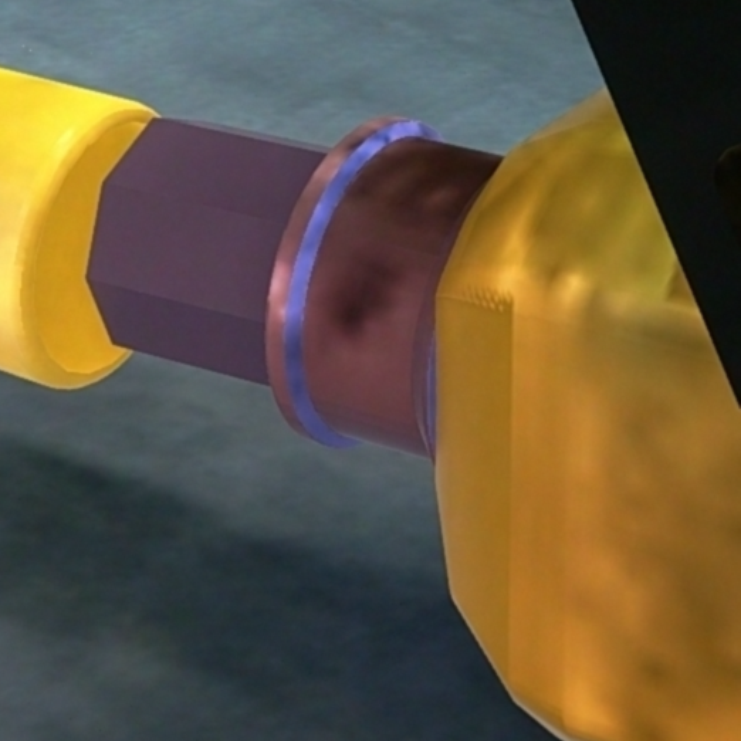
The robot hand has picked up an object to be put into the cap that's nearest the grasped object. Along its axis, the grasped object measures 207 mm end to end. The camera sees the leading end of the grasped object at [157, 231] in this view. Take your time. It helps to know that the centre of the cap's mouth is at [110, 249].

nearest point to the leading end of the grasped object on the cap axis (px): [147, 260]
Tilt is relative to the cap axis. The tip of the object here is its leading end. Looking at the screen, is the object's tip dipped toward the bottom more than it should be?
Yes
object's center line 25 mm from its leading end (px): [374, 287]
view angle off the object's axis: 57 degrees
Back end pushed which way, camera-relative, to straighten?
Away from the camera.
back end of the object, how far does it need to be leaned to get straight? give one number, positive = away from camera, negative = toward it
+2°
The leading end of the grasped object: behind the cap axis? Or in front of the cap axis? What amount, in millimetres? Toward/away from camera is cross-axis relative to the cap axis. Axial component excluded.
0 mm
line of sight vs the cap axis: 58 degrees
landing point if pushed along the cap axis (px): [120, 221]
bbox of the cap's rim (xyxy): [34, 122, 182, 372]
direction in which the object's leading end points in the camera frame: [-0.76, -0.24, 0.61]
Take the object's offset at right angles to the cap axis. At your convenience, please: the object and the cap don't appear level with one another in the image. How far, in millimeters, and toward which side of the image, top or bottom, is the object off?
Toward the top, 3 mm
